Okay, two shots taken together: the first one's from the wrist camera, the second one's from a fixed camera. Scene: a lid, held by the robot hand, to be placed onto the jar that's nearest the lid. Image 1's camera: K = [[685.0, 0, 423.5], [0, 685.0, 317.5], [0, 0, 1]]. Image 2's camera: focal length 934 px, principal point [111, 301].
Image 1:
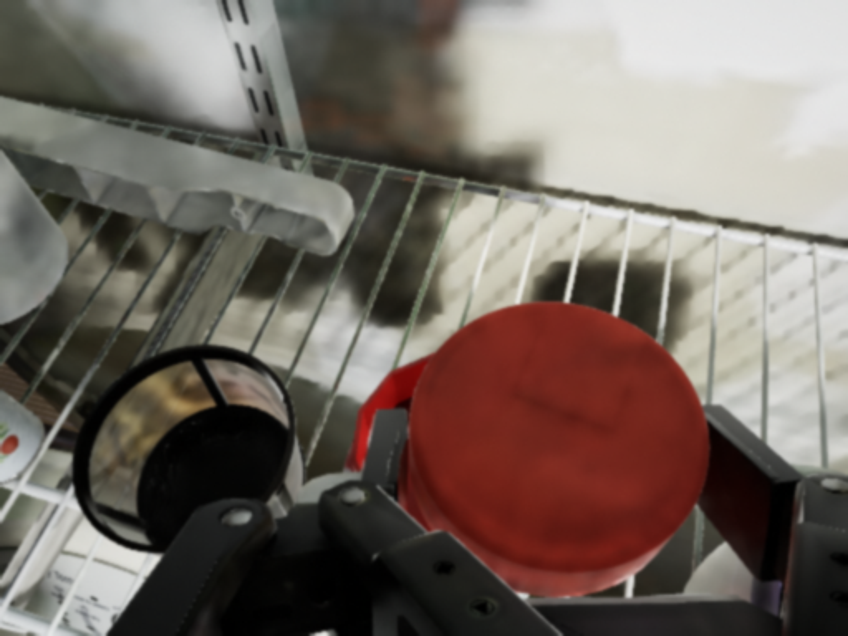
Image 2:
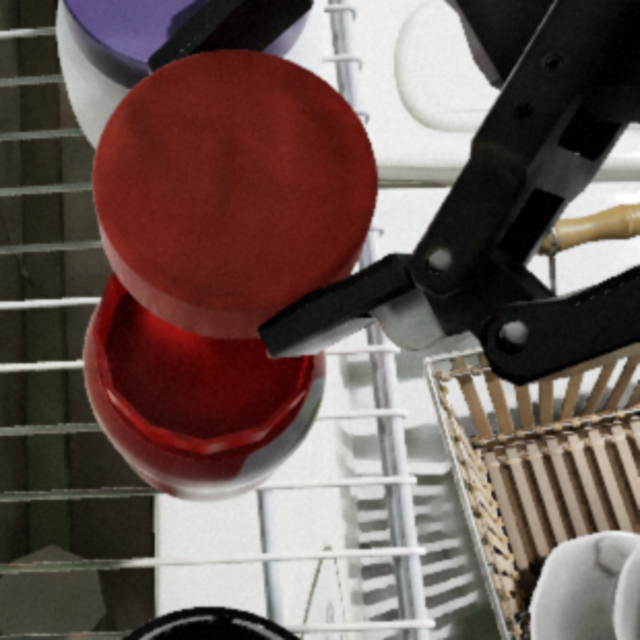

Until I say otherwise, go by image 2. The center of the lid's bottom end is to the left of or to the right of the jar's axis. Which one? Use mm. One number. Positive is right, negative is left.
4

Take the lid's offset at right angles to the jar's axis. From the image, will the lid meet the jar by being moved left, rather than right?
Yes

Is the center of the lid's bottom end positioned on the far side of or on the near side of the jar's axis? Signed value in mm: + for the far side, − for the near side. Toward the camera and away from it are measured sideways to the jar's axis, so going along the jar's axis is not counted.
25
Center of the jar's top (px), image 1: [455, 439]
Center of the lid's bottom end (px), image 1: [544, 458]
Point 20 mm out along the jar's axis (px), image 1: [455, 407]
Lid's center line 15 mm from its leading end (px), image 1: [552, 432]
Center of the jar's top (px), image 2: [204, 331]
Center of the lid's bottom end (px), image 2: [230, 212]
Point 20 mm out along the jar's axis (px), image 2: [205, 308]
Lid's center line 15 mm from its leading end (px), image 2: [232, 186]
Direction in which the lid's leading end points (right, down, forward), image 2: [0.08, 0.30, 0.95]
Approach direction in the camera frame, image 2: [0.08, 0.29, 0.95]
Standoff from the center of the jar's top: 20 mm
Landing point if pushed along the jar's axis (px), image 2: [227, 241]
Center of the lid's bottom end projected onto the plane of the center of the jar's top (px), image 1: [535, 487]
